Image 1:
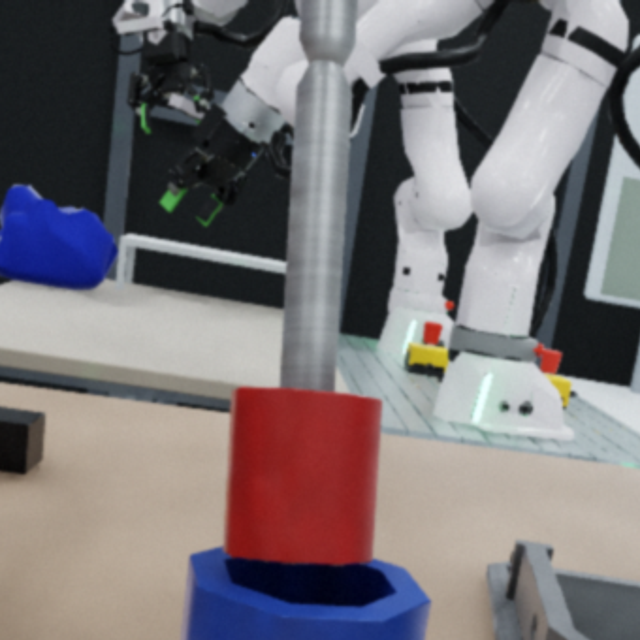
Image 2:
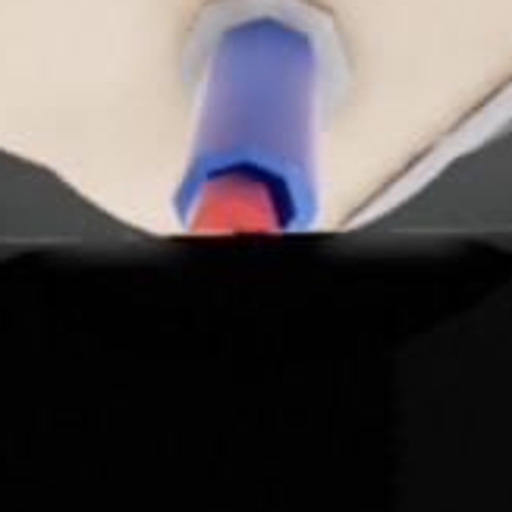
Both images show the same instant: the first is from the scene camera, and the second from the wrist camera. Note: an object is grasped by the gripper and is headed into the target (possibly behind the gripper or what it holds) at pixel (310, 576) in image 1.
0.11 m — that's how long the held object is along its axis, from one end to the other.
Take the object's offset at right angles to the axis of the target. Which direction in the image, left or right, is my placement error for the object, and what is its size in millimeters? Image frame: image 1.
Left, 2 mm
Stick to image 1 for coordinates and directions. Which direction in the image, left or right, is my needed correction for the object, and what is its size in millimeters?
Right, 2 mm
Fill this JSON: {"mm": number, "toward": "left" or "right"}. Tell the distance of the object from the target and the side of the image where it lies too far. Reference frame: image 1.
{"mm": 2, "toward": "left"}
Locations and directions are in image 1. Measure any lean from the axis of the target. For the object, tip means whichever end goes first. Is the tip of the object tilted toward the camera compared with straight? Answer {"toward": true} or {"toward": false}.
{"toward": true}
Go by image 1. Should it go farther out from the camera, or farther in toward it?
Farther out from the camera, 2 mm.
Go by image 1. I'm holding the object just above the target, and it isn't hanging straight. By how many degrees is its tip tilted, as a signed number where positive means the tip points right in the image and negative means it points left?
5°
